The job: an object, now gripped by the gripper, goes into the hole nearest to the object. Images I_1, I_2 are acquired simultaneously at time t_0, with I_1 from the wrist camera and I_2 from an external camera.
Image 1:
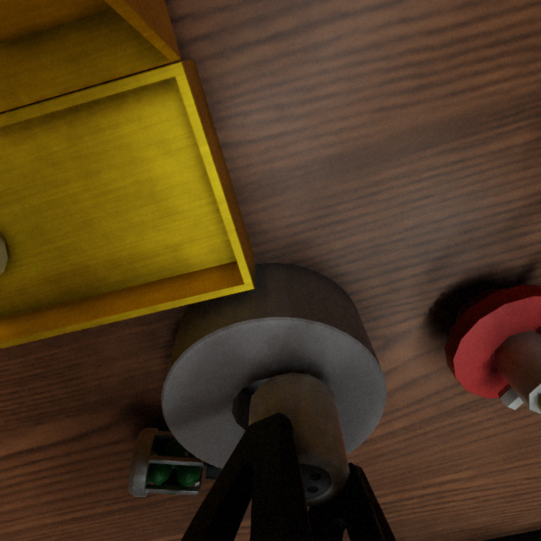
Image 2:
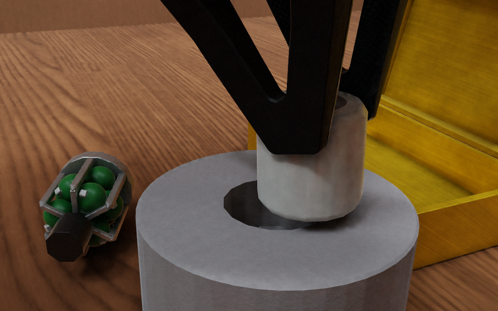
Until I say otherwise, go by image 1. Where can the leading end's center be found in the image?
(292, 400)
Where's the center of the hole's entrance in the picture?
(275, 409)
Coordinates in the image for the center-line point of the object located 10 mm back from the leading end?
(294, 424)
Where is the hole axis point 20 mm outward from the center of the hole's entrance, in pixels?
(278, 457)
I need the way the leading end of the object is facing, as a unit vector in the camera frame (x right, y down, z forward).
[-0.02, -0.52, 0.85]
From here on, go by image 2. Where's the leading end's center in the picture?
(308, 199)
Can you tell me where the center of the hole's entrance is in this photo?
(276, 202)
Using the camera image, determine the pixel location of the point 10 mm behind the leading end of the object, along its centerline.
(309, 168)
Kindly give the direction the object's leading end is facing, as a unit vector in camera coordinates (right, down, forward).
[0.02, 0.92, 0.38]
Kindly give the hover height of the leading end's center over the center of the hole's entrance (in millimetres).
3.5
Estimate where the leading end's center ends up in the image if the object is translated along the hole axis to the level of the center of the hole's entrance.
(308, 209)
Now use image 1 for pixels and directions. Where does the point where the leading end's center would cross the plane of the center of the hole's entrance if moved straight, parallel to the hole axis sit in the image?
(291, 392)
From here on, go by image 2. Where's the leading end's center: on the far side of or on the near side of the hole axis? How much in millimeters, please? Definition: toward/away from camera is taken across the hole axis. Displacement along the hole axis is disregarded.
3.4 mm to the near side
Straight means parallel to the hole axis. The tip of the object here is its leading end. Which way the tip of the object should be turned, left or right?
It should be turned to the left.
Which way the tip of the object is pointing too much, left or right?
It points too much to the right.
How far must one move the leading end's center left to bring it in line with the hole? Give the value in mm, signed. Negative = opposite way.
9.7
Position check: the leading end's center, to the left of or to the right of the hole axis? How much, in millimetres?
9.7 mm right
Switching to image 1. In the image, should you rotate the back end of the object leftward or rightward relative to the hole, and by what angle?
Rightward, 2°
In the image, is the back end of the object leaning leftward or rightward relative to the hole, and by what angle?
Leftward, 2°
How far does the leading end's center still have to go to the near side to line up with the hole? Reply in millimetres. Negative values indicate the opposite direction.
-7.9
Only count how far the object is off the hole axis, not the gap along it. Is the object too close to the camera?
Yes.
